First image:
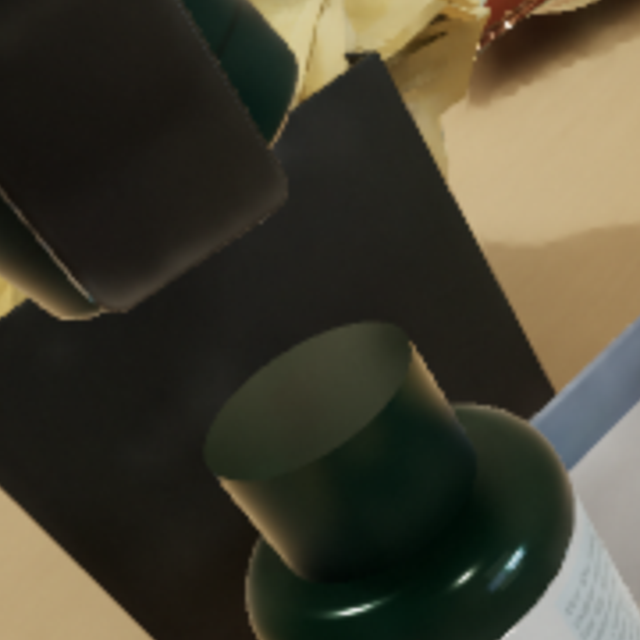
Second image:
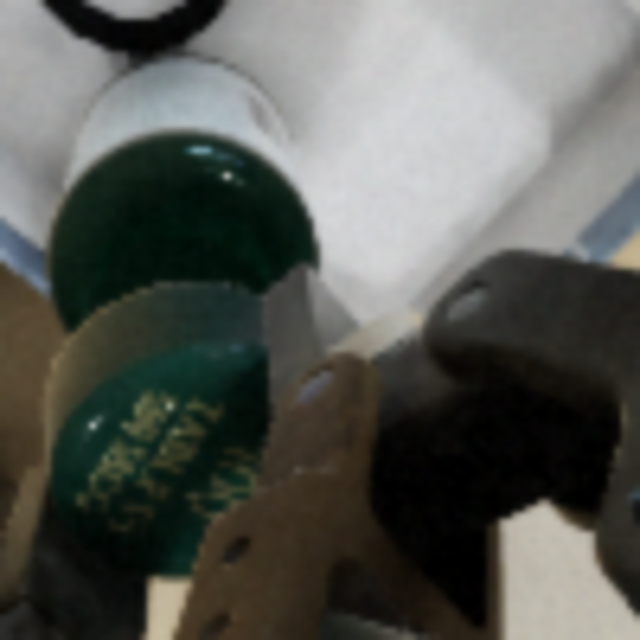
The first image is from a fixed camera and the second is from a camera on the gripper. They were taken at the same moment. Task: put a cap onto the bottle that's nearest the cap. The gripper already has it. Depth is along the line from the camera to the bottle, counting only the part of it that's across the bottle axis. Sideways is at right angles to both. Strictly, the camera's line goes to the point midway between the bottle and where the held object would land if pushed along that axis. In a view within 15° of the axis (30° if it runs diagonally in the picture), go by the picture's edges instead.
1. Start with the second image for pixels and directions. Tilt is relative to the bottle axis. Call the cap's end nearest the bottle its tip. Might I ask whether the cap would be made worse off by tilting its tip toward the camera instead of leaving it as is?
Yes

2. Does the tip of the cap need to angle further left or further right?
Further right

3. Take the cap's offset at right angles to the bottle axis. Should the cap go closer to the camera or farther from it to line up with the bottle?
Farther
